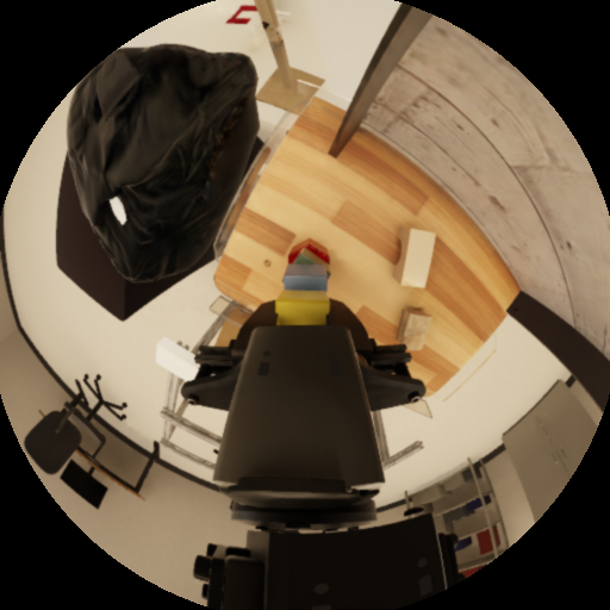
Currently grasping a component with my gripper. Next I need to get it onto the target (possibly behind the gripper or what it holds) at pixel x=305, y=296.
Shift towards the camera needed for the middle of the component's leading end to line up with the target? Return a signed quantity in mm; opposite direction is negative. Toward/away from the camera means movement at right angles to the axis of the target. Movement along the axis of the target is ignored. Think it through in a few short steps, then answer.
Leading end at (303, 312), target at (305, 296)
Gap along the axis ≈ 7.6 mm
Pushed straight on, it lands at (304, 307)
Its miss has a component of 10.9 px farther from the camera
Scale that way ≈ 1.33 px/mm
Offset = 10.9 / 1.33 = 8.2 mm
Final answer: 8.2
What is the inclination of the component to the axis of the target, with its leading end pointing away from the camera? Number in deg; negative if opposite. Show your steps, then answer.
If it were straight, the component would be seen about 28° from end-on
It's seen about 16° from end-on
Its rear end leans 28 - 16 = 12° closer to the camera, so its leading end points farther from the camera
Final answer: 12
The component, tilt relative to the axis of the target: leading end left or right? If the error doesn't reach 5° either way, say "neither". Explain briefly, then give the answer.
Leading end at (303, 312)
20 mm back along its center line: (302, 321)
If it were straight, that would be at (300, 328)
The difference has a component of 0.2 px right
At about 1.74 px/mm, that's 0.2 / 1.74 = 0.1 mm
Its rear end leans asin(0.1 / 20) = 0° that way
Final answer: neither
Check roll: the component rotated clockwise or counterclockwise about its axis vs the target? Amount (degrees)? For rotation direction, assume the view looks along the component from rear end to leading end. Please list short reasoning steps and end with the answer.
Across its leading end, its midline runs from (281, 311) to (325, 312)
Matched to the target, that would run from (281, 311) to (325, 312)
So it's rolled about 0°
Final answer: 0°
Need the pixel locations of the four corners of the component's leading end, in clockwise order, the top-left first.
(281, 289), (326, 290), (324, 333), (281, 332)
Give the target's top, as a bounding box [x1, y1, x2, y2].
[283, 274, 328, 316]
